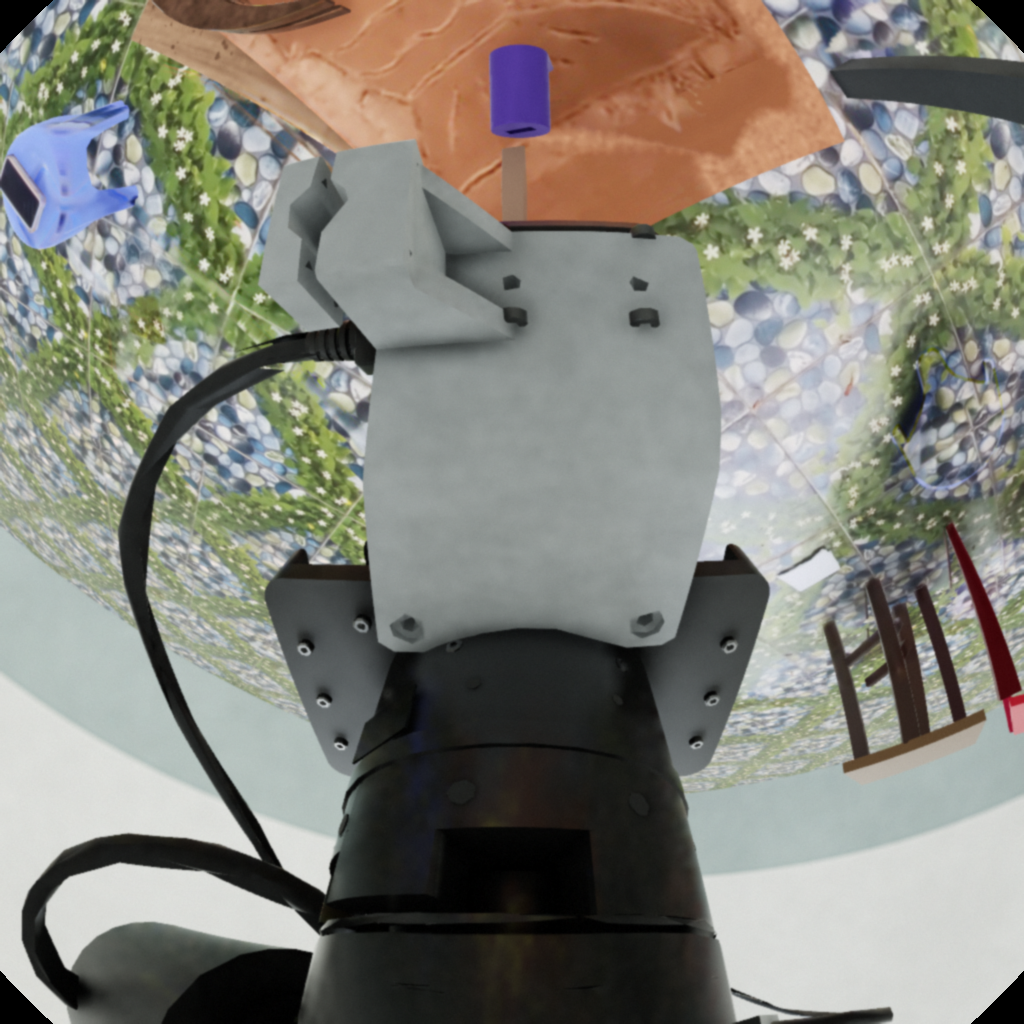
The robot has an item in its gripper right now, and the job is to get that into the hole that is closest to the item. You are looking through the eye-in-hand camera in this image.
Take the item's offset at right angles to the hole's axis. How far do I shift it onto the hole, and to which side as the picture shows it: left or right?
2.3 mm to the right
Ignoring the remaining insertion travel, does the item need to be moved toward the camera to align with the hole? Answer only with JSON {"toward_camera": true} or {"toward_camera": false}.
{"toward_camera": true}
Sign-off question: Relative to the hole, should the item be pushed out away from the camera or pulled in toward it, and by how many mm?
In toward the camera, 3.8 mm
